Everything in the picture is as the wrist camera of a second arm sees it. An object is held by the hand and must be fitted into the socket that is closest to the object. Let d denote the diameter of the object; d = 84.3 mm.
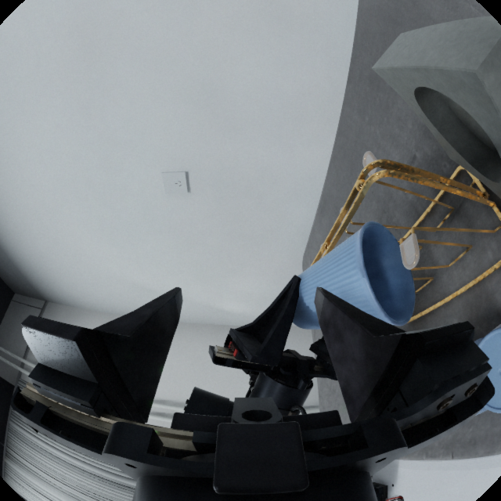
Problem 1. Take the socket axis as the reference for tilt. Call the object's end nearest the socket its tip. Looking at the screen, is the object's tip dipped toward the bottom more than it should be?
Yes

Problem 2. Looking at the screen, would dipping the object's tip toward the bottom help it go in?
No

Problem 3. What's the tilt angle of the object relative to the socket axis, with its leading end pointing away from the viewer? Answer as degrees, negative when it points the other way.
-10.9

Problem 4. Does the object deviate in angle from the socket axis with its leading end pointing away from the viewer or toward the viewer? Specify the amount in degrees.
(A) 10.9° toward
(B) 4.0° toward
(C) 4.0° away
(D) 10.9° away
A
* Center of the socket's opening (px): [459, 134]
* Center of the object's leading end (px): [392, 270]
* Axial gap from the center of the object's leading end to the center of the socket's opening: 0.1098 m
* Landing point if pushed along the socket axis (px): [496, 173]
